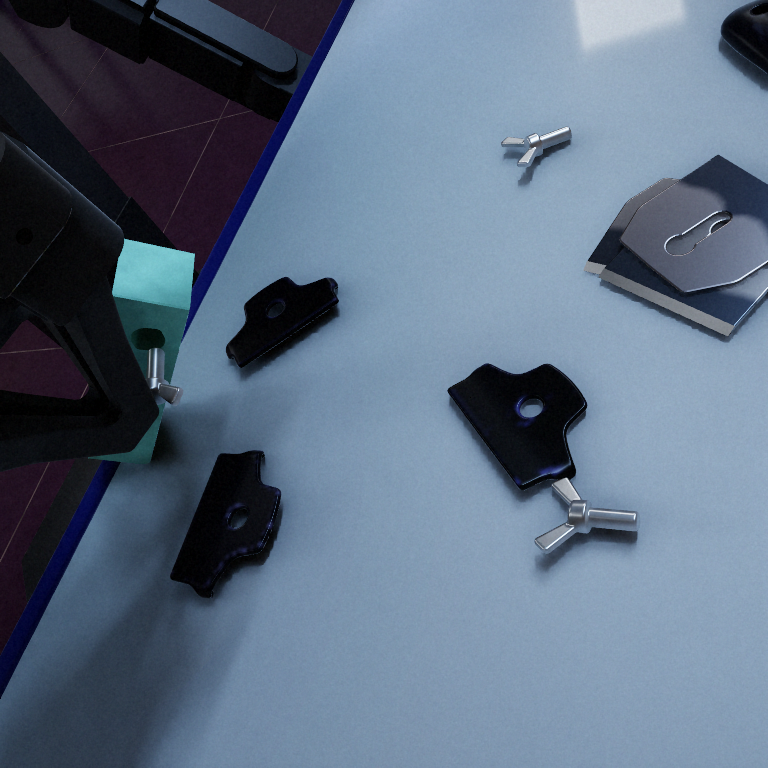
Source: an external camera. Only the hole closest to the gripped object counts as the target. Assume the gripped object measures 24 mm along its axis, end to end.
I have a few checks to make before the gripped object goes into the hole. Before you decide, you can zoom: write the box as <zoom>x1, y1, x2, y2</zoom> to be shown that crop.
<zoom>90, 290, 230, 430</zoom>
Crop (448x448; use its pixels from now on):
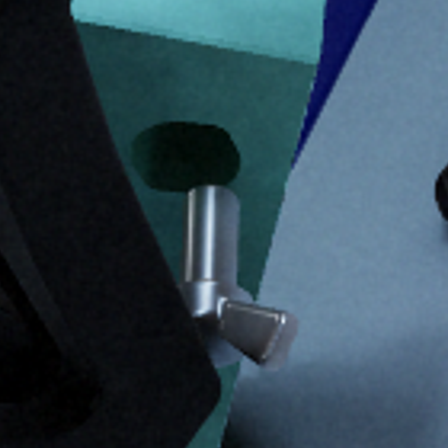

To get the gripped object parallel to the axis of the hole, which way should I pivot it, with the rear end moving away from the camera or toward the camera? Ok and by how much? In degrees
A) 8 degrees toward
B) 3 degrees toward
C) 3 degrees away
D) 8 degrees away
B

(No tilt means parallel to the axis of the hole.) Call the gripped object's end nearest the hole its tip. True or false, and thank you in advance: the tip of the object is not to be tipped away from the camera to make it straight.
False

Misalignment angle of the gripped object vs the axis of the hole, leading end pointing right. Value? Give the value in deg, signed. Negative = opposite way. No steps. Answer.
-4

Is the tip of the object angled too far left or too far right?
Too far left
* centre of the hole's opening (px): [186, 158]
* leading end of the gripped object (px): [211, 197]
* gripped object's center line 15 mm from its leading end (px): [206, 331]
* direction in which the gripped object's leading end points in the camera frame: [-0.15, -0.81, 0.56]
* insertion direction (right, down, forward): [-0.10, -0.77, 0.62]
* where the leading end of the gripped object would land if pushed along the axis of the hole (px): [215, 159]
